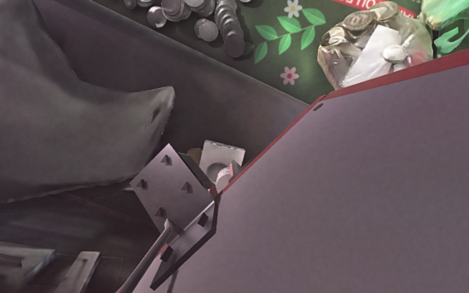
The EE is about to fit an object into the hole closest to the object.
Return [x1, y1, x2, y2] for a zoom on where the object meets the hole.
[190, 120, 290, 220]
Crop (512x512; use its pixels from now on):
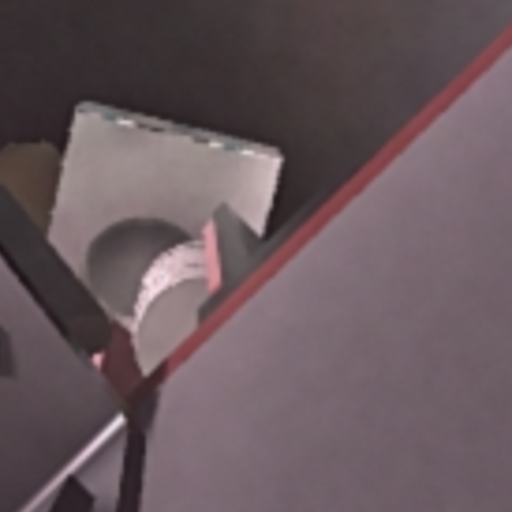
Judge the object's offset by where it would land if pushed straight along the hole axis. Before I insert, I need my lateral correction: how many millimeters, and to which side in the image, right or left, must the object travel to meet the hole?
12.6 mm, left
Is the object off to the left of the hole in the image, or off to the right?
It's off to the right.
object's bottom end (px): [199, 301]
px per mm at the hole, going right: 4.6
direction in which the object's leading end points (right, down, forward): [-0.04, -0.14, 0.99]
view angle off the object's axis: 20°
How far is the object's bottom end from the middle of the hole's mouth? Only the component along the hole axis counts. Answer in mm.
Unclear from this far: roughly 0 to 12 mm. A closer look would settle it.
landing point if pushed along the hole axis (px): [200, 290]
